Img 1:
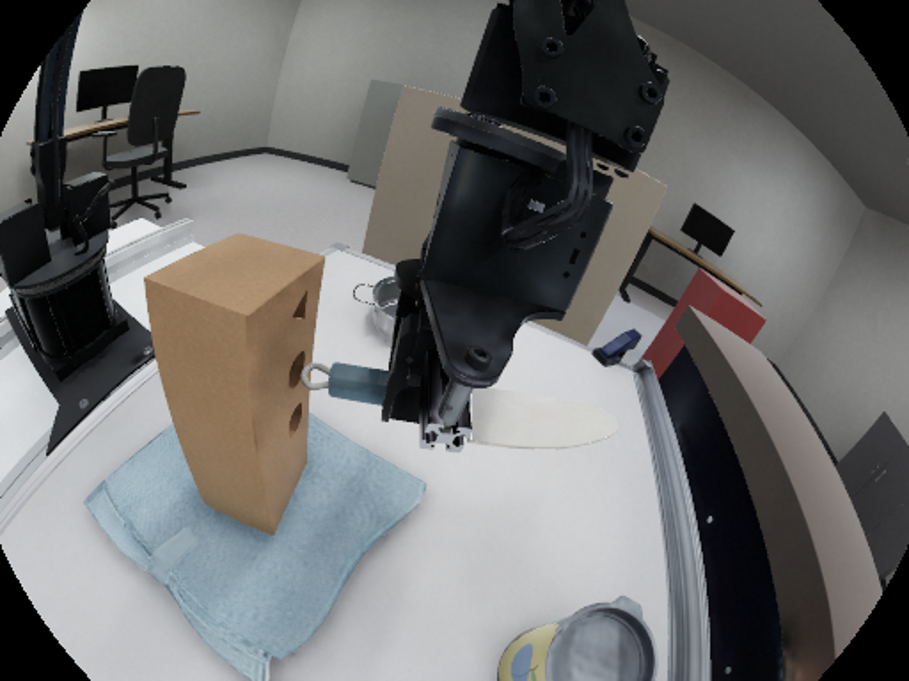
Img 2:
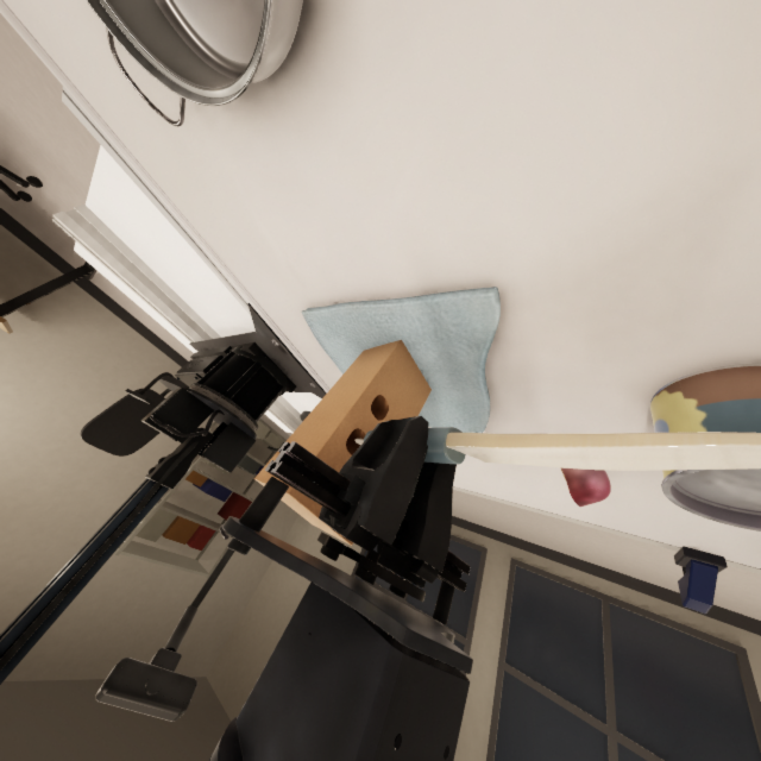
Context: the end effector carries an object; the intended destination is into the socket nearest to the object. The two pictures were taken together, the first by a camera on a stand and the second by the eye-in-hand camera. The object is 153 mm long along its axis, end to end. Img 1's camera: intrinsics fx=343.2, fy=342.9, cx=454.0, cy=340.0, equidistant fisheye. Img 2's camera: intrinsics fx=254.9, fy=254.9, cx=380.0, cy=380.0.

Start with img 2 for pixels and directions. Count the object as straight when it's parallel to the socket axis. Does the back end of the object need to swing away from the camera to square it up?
Yes

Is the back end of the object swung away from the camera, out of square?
No

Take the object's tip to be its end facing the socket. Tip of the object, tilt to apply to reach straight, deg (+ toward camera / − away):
9°

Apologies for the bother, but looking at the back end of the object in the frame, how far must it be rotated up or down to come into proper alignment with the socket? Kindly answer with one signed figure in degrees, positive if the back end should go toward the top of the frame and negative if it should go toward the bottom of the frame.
-3°

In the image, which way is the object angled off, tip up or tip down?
Tip down

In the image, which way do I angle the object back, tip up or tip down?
Tip up
